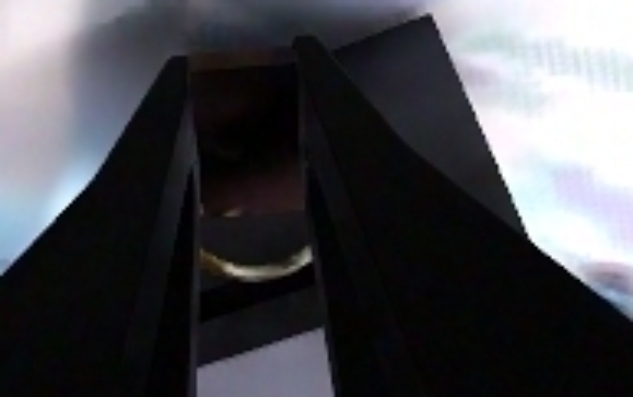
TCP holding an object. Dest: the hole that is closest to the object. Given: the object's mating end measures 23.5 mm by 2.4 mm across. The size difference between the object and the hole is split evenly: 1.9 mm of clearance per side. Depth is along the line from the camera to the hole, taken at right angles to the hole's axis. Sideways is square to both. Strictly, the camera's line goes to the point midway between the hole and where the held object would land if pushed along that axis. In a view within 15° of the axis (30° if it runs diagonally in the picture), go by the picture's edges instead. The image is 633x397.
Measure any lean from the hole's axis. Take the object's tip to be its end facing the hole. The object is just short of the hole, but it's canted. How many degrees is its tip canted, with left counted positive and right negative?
+16°
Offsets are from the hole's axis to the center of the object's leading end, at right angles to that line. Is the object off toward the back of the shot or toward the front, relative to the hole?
Toward the front
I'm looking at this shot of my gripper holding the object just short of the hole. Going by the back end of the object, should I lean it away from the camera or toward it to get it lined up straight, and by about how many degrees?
Away from the camera, 16°
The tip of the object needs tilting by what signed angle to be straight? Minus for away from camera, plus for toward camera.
+16°
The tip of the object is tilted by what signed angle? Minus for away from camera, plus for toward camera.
-16°
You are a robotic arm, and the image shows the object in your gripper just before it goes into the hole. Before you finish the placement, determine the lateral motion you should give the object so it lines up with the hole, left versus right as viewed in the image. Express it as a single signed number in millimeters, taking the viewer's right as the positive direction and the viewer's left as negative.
-3 mm
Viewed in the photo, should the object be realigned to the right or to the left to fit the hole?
Left
